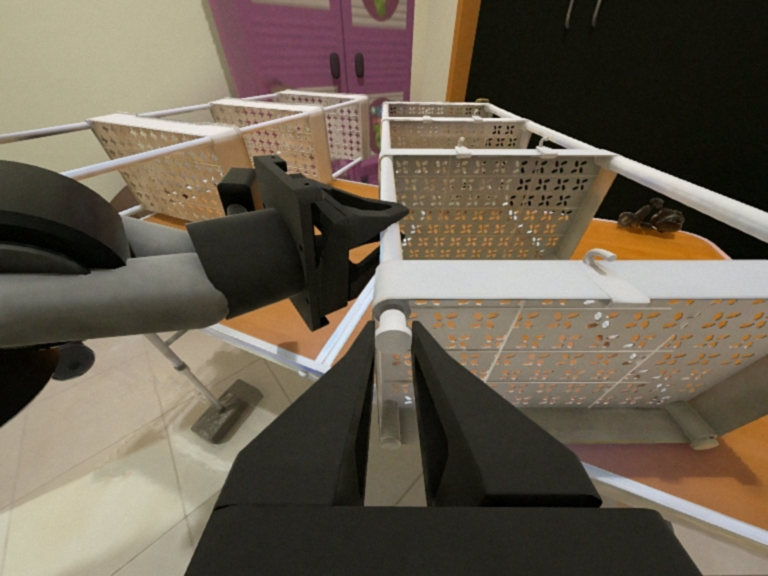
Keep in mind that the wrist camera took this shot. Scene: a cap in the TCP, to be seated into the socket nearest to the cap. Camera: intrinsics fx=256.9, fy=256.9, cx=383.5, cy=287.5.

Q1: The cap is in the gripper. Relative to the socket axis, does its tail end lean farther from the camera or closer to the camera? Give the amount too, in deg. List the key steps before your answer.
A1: If it were straight, the cap would be seen about 48° from end-on
It's seen about 47° from end-on
Its tail end leans 48 - 47 = 1° closer to the camera, so its leading end points farther from the camera
So: 1° closer
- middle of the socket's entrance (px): (392, 313)
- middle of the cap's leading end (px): (392, 317)
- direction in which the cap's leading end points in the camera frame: [0.00, -0.65, 0.76]
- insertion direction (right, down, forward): [0.00, -0.66, 0.75]
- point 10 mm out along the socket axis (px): (392, 329)
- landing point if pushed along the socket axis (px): (392, 316)
